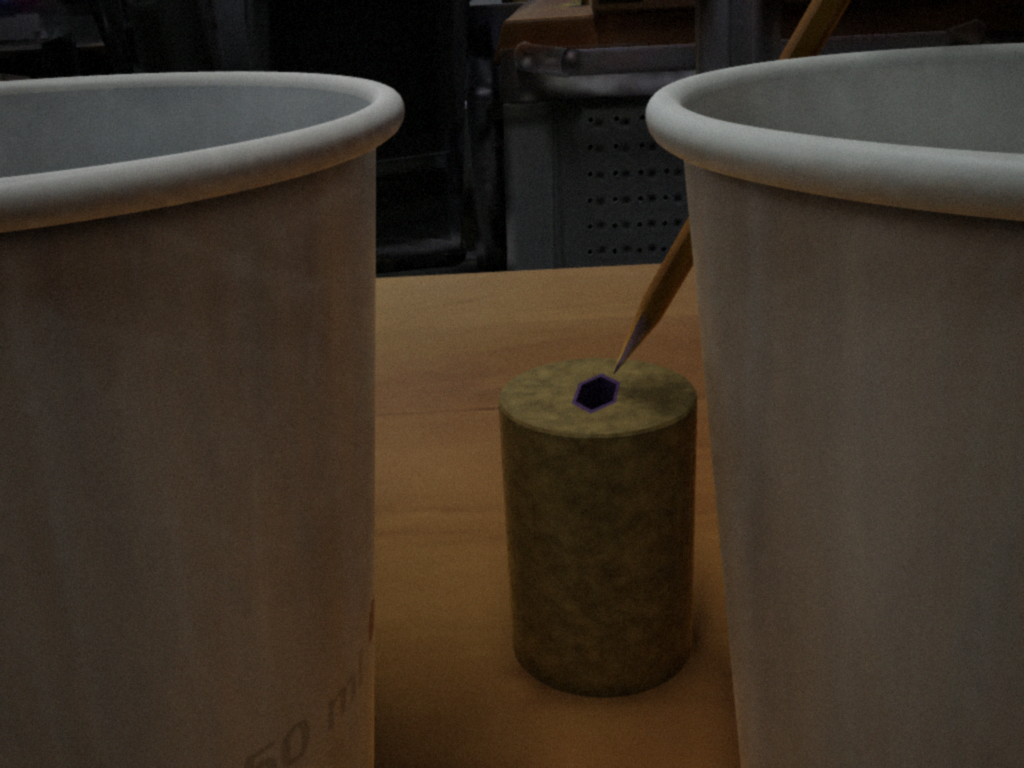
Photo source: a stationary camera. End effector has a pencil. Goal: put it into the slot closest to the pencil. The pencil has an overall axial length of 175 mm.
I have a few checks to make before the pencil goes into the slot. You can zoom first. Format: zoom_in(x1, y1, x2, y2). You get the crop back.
zoom_in(420, 170, 750, 500)
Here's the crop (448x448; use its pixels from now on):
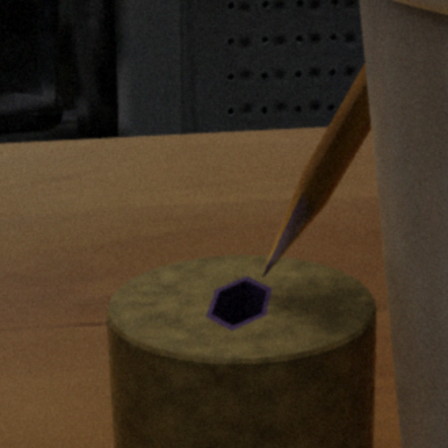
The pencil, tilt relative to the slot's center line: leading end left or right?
Left
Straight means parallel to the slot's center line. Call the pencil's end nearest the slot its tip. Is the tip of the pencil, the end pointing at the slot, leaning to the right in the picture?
No
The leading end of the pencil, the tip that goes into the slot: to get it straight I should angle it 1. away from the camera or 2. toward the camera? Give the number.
2
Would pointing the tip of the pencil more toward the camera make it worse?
No
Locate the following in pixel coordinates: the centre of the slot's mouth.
(240, 302)
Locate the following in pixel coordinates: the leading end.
(263, 275)
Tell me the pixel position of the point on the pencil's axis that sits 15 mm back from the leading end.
(313, 188)
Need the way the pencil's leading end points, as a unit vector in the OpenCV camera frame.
[-0.35, 0.71, 0.62]
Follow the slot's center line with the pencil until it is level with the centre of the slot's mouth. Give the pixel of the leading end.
(263, 300)
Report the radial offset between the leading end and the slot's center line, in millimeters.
3
